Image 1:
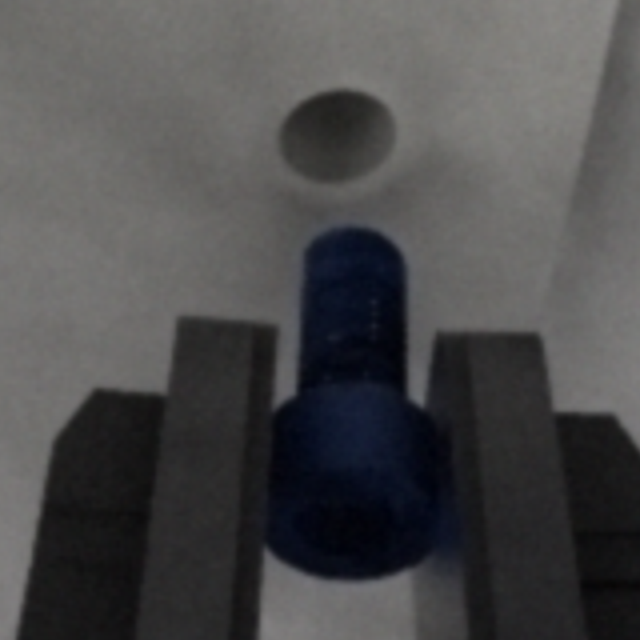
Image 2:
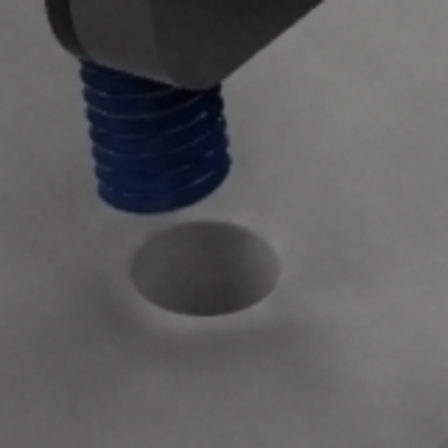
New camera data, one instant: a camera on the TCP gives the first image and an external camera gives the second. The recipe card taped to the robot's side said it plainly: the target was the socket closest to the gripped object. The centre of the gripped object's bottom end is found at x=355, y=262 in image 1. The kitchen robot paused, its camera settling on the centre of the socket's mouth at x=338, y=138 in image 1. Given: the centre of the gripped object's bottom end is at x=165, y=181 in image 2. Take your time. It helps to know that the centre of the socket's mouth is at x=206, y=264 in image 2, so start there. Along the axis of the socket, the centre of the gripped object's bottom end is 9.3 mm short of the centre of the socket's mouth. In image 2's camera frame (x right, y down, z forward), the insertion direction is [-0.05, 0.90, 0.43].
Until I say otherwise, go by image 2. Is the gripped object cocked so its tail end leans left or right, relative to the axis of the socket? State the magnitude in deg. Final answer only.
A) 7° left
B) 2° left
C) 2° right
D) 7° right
A

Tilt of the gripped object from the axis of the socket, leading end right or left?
Right

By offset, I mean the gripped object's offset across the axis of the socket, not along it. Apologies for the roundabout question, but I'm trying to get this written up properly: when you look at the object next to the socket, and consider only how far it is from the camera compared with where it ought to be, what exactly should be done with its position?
Move it farther from the camera

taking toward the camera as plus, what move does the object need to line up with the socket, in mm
-4.2 mm

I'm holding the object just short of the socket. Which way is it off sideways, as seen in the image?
Left.

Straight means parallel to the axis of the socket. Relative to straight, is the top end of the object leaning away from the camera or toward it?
It leans 5 degrees away from the camera.

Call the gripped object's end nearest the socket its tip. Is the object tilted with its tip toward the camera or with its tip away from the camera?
It's tilted 5° with its tip toward the camera.

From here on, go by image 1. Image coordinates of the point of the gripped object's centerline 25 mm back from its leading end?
x=349, y=510

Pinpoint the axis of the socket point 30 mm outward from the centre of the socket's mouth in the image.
x=395, y=413

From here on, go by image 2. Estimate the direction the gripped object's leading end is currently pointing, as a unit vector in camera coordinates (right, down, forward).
[0.08, 0.93, 0.37]

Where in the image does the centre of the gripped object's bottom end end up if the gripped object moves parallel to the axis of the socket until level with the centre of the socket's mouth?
x=165, y=309

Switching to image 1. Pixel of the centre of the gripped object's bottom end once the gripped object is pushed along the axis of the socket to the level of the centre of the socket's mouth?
x=340, y=186
